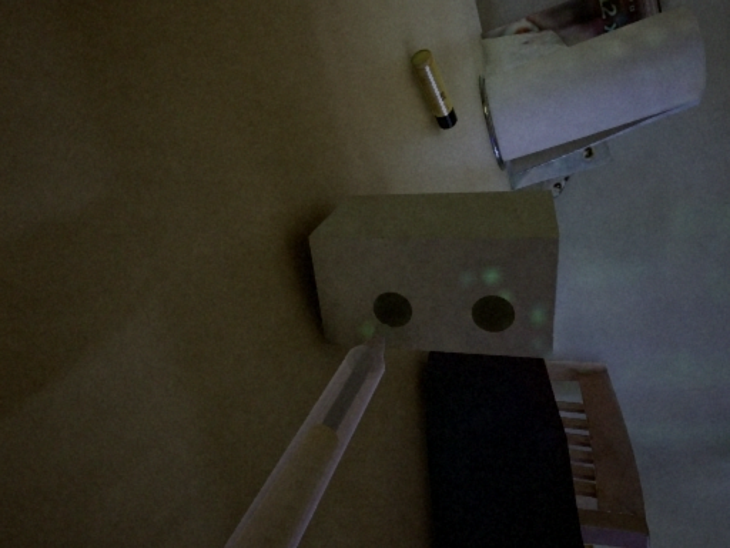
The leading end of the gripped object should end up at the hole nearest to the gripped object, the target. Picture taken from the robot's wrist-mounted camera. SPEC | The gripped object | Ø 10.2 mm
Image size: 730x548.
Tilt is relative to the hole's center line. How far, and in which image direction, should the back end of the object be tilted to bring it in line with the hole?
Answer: 3.2° to the right
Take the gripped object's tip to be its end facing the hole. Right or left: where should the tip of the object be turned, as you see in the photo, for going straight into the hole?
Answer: left
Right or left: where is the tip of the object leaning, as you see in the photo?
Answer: right
